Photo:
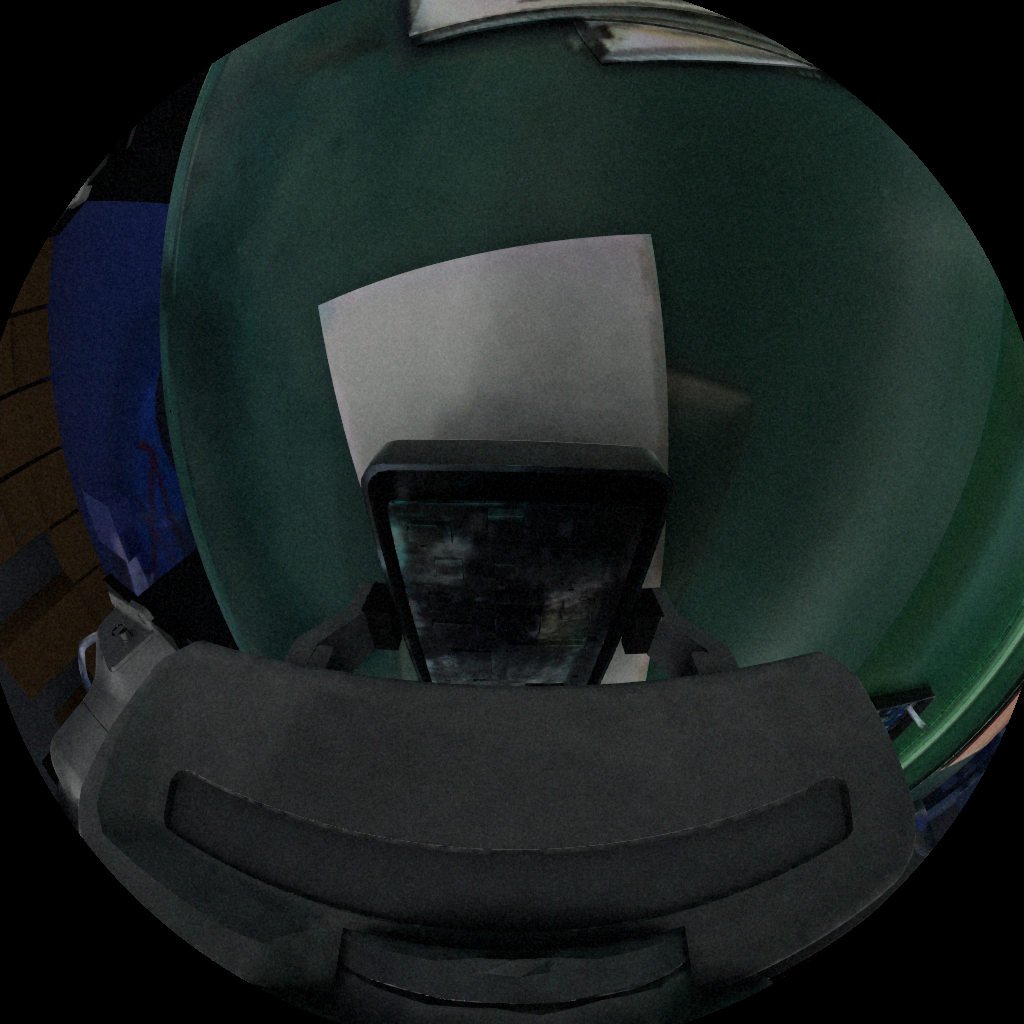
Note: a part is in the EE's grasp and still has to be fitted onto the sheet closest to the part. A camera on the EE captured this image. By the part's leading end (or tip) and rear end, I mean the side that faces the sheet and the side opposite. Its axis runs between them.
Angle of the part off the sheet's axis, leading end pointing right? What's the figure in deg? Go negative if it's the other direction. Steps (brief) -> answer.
Leading end at [512, 592]
20 mm back along its center line: [512, 638]
If it were straight, that would be at [502, 631]
The difference has a component of 11.8 px right
At about 3.13 px/mm, that's 11.8 / 3.13 = 3.8 mm
Its rear end leans asin(3.8 / 20) = 11° that way, so its leading end points left
Answer: -11
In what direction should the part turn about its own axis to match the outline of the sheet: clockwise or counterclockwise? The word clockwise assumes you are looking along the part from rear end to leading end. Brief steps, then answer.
Across its leading end, its midline runs from [410, 588] to [614, 592]
Matched to the sheet, that would run from [415, 600] to [616, 580]
So it's rolled about 11° clockwise
Answer: counterclockwise
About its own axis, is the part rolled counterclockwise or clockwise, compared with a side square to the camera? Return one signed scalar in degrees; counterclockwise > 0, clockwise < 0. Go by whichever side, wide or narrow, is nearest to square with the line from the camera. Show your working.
Across its leading end, its midline runs from [410, 588] to [614, 592]
Square to the camera, that would run from [411, 590] to [614, 591]
So it's rolled about 1° clockwise
Answer: -1
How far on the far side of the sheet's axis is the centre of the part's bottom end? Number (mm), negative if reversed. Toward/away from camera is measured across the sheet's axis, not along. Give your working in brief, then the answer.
Leading end at [512, 592], sheet at [517, 581]
Gap along the axis ≈ 17.3 mm
Pushed straight on, it lands at [520, 565]
Its miss has a component of 15.7 px toward the camera
Scale that way ≈ 1.98 px/mm
Offset = 15.7 / 1.98 = 7.9 mm
Answer: -7.9
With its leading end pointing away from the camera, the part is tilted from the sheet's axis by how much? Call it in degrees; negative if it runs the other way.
-8
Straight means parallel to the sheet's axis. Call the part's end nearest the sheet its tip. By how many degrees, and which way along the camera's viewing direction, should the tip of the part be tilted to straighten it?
8° away from the camera
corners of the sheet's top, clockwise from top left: [316, 302], [652, 233], [639, 733], [453, 726]
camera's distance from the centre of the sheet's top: 15.3 cm
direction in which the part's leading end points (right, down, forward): [0.01, -0.60, 0.80]
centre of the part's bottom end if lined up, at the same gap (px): [509, 608]
